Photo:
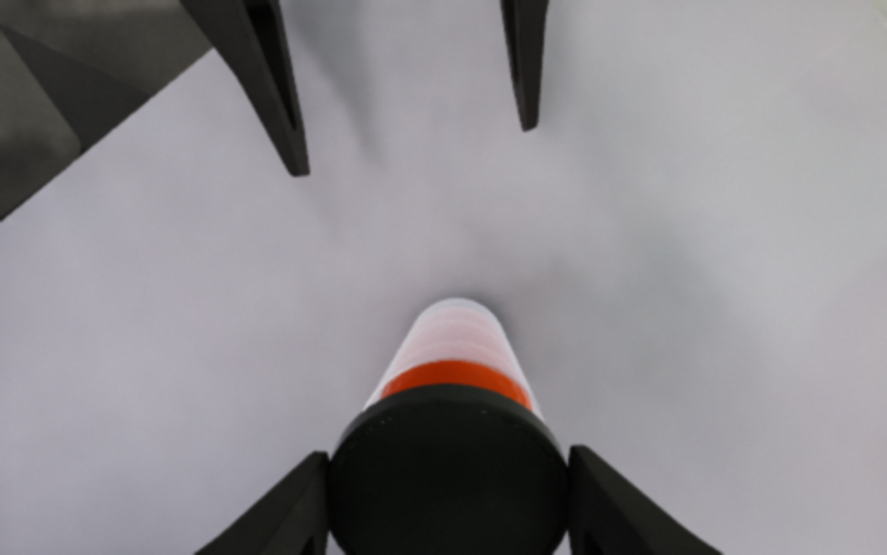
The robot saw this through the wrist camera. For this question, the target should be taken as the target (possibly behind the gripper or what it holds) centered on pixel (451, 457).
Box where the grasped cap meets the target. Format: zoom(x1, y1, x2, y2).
zoom(260, 155, 660, 555)
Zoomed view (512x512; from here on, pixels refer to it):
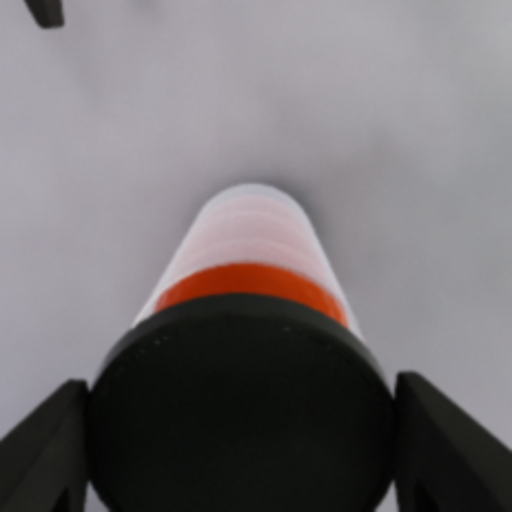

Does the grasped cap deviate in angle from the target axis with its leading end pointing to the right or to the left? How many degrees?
2° left

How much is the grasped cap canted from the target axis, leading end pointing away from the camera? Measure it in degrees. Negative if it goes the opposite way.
-16

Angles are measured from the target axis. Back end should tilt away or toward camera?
toward

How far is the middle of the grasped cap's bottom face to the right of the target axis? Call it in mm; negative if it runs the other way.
-0.5
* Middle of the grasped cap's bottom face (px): (240, 427)
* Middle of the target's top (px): (245, 387)
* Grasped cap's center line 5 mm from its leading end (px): (239, 450)
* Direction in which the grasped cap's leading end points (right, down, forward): [0.02, -0.34, 0.94]
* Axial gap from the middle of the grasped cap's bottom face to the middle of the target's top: 16.7 mm
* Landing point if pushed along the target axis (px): (242, 385)
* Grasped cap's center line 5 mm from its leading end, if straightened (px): (239, 442)
